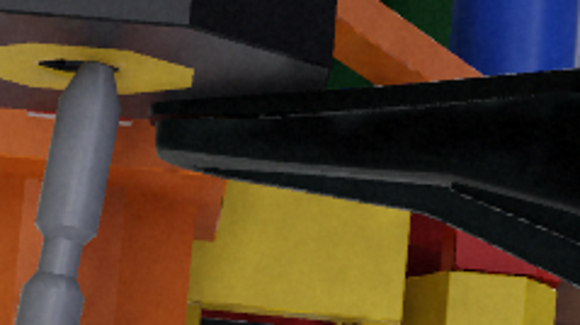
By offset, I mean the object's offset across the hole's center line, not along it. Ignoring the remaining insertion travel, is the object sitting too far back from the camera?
No.
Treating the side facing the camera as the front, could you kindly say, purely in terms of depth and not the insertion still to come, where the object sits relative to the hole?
In front of it
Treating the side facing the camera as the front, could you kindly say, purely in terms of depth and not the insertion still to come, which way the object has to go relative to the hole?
Toward the back
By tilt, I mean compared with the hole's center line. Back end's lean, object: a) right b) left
b
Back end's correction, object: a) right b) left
a
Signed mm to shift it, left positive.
1.8 mm
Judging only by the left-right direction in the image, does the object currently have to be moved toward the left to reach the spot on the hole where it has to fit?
Yes
